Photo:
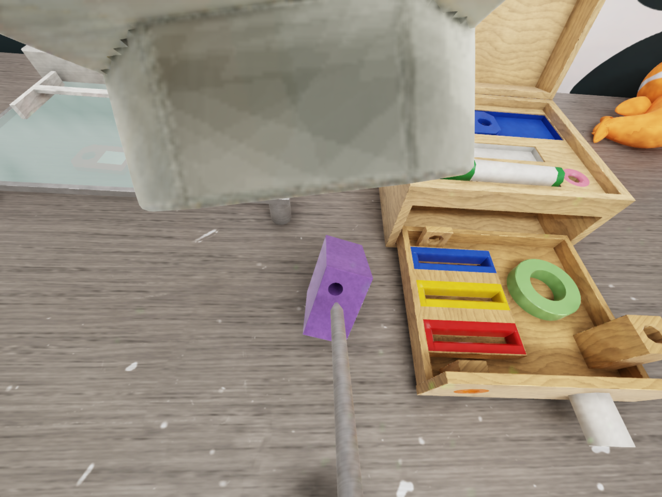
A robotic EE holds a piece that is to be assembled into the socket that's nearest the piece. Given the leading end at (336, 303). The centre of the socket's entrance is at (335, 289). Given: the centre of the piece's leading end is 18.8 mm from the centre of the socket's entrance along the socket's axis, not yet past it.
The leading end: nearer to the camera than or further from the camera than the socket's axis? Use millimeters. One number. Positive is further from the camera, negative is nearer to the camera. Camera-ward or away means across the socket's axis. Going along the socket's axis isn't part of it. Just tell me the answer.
-3.4

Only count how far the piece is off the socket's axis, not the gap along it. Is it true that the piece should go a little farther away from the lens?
Yes

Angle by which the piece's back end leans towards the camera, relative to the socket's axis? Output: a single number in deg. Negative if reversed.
0
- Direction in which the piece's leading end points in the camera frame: [-0.03, -0.40, 0.92]
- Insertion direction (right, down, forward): [-0.02, -0.39, 0.92]
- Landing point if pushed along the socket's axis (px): (334, 283)
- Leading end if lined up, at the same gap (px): (337, 309)
